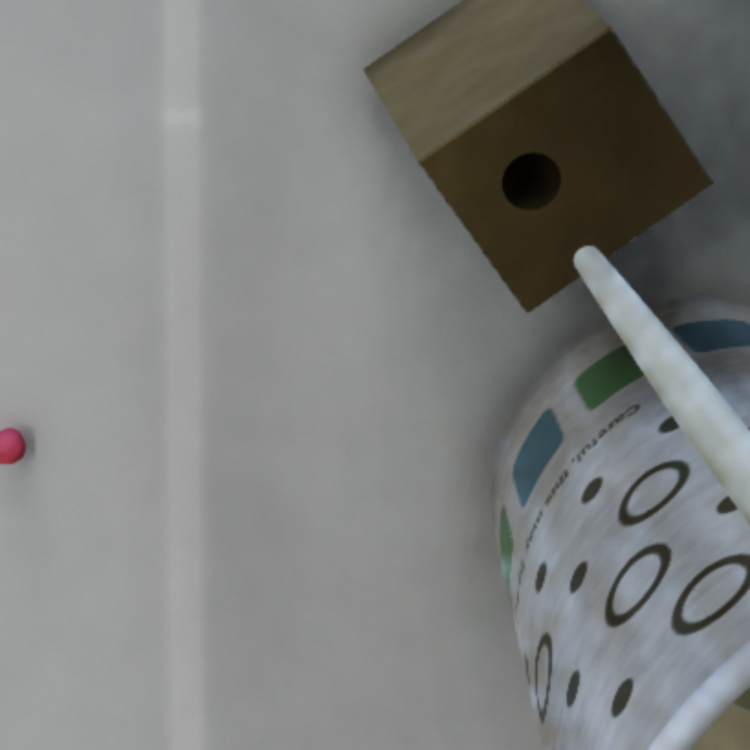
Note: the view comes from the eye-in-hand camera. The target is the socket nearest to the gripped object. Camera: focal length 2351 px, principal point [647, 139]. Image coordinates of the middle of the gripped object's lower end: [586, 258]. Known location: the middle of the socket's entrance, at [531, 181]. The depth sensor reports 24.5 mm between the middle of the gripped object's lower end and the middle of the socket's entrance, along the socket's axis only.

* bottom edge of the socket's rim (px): [532, 210]
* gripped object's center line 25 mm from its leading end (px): [647, 339]
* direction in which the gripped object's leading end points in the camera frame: [-0.28, -0.29, 0.92]
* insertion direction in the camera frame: [-0.27, -0.29, 0.92]
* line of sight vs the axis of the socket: 22 deg
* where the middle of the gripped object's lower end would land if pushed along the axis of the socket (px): [538, 190]
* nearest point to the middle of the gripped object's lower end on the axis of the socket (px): [579, 248]
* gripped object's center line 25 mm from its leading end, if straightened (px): [645, 339]
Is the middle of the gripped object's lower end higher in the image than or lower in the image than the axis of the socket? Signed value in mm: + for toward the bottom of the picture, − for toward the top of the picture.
1
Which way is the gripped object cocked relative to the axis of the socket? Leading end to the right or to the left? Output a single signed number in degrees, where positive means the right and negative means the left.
0
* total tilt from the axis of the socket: 0 deg
